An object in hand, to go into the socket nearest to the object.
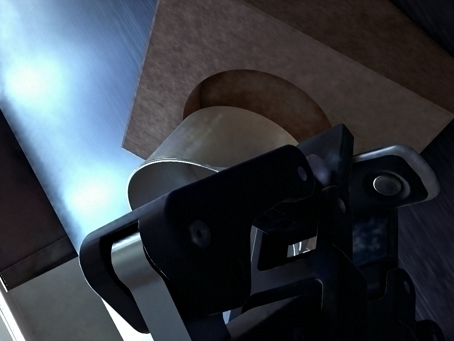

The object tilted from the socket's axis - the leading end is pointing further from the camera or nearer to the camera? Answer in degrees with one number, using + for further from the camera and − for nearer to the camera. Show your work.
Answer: If it were straight, the object would be seen about 45° from end-on
It's seen about 50° from end-on
Its rear end leans 50 - 45 = 5° further from the camera, so its leading end points nearer to the camera
Answer: -5
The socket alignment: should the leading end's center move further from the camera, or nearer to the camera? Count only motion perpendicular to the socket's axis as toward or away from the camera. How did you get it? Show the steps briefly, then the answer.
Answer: Leading end at x=243, y=165, socket at x=256, y=140
Gap along the axis ≈ 7.9 mm
Pushed straight in, it lands at x=248, y=155
Its miss has a component of 16.6 px further from the camera
Scale that way ≈ 1.39 px/mm
Offset = 16.6 / 1.39 = 11.9 mm
Answer: Nearer
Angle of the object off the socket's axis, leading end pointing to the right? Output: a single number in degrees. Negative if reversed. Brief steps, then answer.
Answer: Leading end at x=243, y=165
10 mm back along its center line: x=236, y=178
If it were straight, that would be at x=237, y=177
The difference has a component of 0.4 px to the left
At about 1.95 px/mm, that's 0.4 / 1.95 = 0.2 mm
Its rear end leans asin(0.2 / 10) = 1° that way, so its leading end points to the right
Answer: 1
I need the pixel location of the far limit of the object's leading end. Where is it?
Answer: x=224, y=202
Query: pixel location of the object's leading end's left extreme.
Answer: x=179, y=129
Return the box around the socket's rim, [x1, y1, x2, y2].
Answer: [183, 69, 336, 199]
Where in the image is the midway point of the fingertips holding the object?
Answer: x=347, y=170
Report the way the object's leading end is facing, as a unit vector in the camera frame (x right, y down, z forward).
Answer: [0.40, -0.67, 0.62]
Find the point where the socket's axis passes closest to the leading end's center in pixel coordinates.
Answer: x=251, y=150
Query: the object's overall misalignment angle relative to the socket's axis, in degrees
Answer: 5 deg
